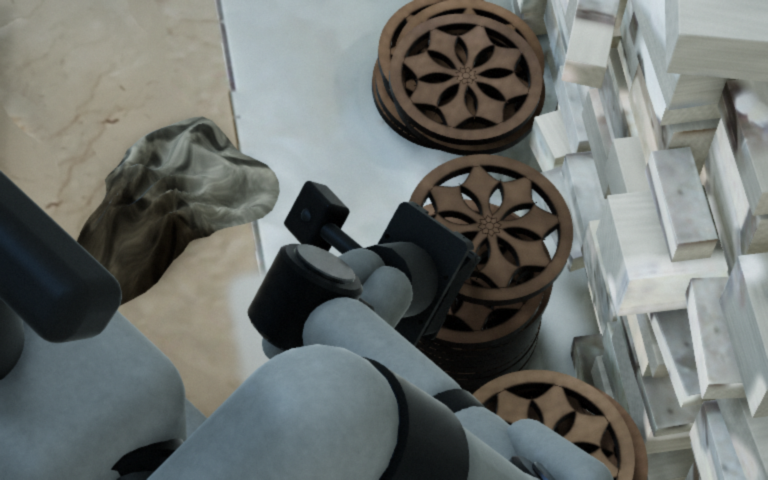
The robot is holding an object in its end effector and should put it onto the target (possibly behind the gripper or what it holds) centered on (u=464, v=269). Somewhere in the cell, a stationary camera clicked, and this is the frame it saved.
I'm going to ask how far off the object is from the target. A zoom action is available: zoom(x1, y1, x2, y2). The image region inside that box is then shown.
zoom(290, 90, 680, 480)
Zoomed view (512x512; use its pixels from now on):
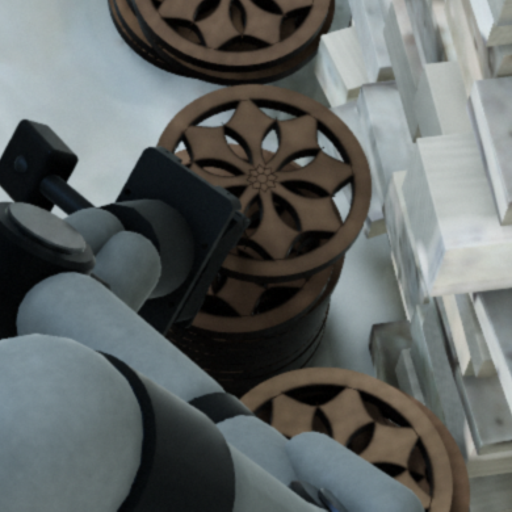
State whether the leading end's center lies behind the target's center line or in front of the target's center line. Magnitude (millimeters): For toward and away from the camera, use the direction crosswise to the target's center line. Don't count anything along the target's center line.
behind, 18.4 mm
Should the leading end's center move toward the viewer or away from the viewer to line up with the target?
toward
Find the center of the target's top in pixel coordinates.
(228, 235)
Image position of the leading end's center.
(260, 186)
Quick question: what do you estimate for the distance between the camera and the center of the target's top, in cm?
168.6 cm
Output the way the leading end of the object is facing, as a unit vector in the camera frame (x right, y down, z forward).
[-0.09, 0.50, 0.86]
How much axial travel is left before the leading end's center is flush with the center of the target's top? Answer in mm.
35.7 mm
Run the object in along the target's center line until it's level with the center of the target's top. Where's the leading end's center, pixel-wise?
(253, 215)
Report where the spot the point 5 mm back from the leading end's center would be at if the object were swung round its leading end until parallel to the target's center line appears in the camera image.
(260, 182)
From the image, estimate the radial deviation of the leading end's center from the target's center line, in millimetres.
22.5 mm
